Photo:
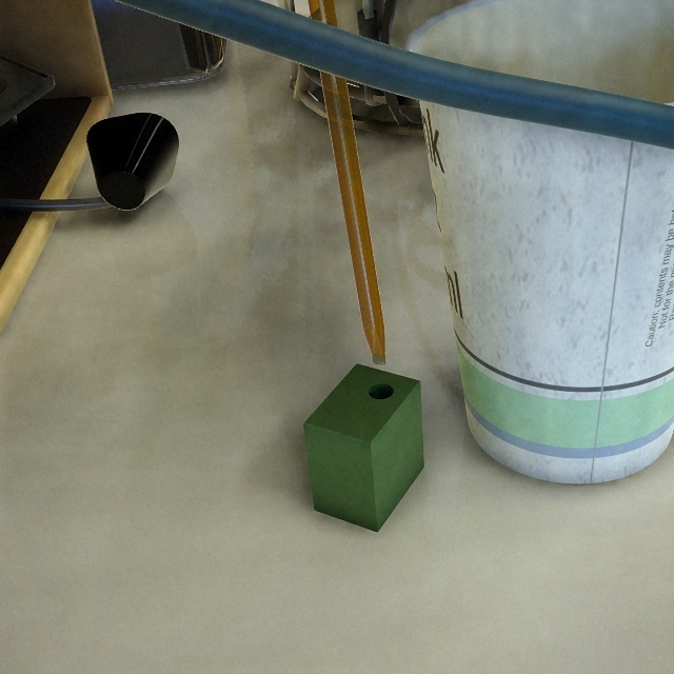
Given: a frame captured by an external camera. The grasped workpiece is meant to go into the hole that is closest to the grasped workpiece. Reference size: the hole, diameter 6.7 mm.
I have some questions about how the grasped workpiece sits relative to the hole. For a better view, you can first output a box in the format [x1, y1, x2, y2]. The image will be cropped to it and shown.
[310, 280, 470, 440]
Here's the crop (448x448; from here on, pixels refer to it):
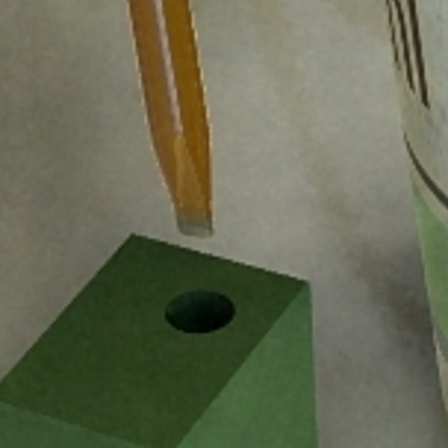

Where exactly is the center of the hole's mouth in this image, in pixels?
(199,311)

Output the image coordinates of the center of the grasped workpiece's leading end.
(195,232)

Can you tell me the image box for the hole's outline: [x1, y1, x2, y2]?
[164, 290, 234, 333]

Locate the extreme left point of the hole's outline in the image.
(164,314)

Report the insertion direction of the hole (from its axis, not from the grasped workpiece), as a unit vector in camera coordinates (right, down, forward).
[0.08, 0.82, 0.57]

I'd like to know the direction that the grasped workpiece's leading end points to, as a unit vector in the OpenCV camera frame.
[0.16, 0.87, 0.46]

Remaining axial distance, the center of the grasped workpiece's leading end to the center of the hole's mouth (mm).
10 mm

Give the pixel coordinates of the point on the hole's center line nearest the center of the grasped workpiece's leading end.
(193,227)

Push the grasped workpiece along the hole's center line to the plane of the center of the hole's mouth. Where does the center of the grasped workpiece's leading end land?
(201,316)

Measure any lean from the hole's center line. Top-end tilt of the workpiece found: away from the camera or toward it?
The top end is tilted 7° away from the camera.

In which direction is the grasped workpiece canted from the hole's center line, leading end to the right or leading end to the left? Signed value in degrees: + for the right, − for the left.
5

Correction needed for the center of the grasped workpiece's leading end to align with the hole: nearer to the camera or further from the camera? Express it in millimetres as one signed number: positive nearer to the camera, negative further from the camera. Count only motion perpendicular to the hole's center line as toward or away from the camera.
-1
